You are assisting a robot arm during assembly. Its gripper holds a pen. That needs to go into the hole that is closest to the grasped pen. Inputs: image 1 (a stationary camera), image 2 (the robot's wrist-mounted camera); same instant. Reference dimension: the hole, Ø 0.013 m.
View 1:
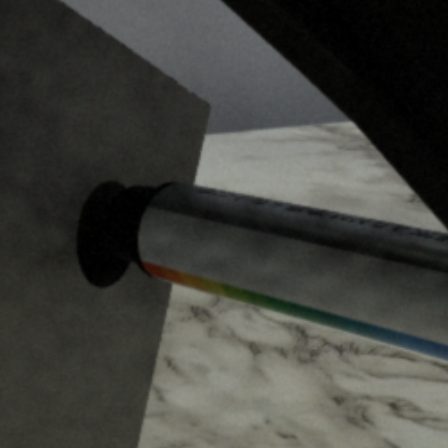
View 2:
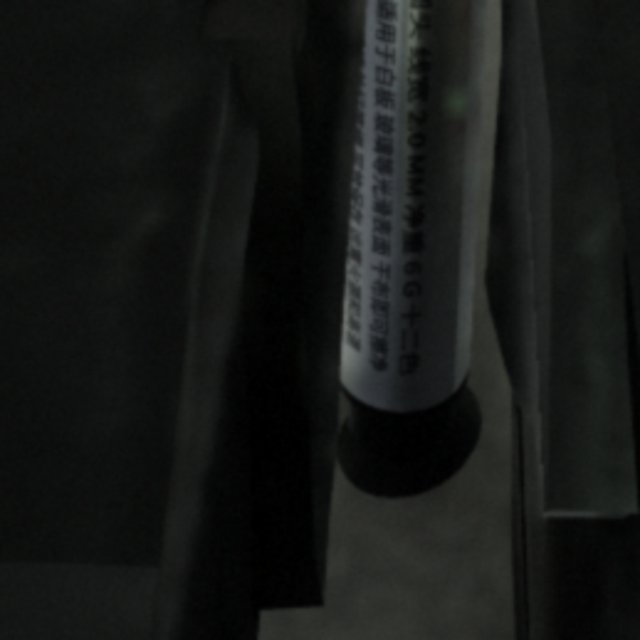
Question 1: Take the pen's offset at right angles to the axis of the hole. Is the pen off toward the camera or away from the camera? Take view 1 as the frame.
toward the camera
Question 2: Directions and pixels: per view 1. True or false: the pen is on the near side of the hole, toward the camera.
True
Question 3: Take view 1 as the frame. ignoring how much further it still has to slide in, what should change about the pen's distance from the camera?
make it farther
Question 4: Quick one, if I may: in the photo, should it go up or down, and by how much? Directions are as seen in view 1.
Down, 1.8 mm
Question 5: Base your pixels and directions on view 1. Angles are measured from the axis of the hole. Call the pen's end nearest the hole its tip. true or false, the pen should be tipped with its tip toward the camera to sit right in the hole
true
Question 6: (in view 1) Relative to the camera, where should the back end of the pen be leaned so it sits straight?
Away from the camera
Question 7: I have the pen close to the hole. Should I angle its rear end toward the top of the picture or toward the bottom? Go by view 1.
Top
